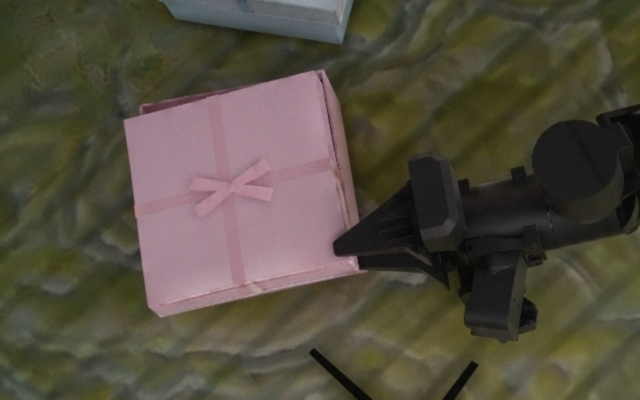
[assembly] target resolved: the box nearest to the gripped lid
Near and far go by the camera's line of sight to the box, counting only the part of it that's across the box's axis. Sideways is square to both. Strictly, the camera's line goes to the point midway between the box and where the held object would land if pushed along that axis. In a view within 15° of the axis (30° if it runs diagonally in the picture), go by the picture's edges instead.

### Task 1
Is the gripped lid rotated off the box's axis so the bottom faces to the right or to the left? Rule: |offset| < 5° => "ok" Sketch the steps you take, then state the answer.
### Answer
Bottom at (243, 199)
30 mm back along its center line: (233, 187)
If it were straight, that would be at (235, 187)
The difference has a component of 2.4 px to the left
At about 1.36 px/mm, that's 2.4 / 1.36 = 1.8 mm
Its upper end leans asin(1.8 / 30) = 3° that way, so its bottom points to the right
Final answer: ok
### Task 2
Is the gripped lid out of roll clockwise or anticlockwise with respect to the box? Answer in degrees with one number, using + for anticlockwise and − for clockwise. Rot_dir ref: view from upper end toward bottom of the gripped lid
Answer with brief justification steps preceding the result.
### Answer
Across its bottom, its midline runs from (146, 223) to (342, 176)
Matched to the box, that would run from (146, 222) to (342, 177)
So it's rolled about 1° anticlockwise
Final answer: 1
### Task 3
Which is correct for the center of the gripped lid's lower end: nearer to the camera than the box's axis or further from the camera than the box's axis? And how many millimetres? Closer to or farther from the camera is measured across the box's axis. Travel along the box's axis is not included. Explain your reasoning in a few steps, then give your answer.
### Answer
Bottom at (243, 199), box at (244, 173)
Gap along the axis ≈ 10.6 mm
Pushed straight on, it lands at (246, 204)
Its miss has a component of 27.3 px nearer to the camera
Scale that way ≈ 1.23 px/mm
Offset = 27.3 / 1.23 = 22.2 mm
Final answer: 22.2 mm nearer
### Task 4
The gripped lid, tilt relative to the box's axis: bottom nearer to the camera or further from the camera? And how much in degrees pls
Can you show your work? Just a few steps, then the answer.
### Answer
Bottom at (243, 199)
30 mm back along its center line: (233, 187)
If it were straight, that would be at (235, 187)
The difference has a component of 1.3 px further from the camera
At about 1.26 px/mm, that's 1.3 / 1.26 = 1.0 mm
Its upper end leans asin(1.0 / 30) = 2° that way, so its bottom points nearer to the camera
Final answer: 2° nearer
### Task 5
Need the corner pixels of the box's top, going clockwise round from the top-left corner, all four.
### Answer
(138, 105), (324, 65), (354, 244), (162, 283)
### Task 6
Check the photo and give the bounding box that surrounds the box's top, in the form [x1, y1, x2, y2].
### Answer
[138, 65, 354, 283]
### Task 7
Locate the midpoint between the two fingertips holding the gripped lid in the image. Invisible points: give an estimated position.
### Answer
(339, 255)
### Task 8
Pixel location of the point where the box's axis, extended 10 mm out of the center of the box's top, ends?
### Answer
(241, 169)
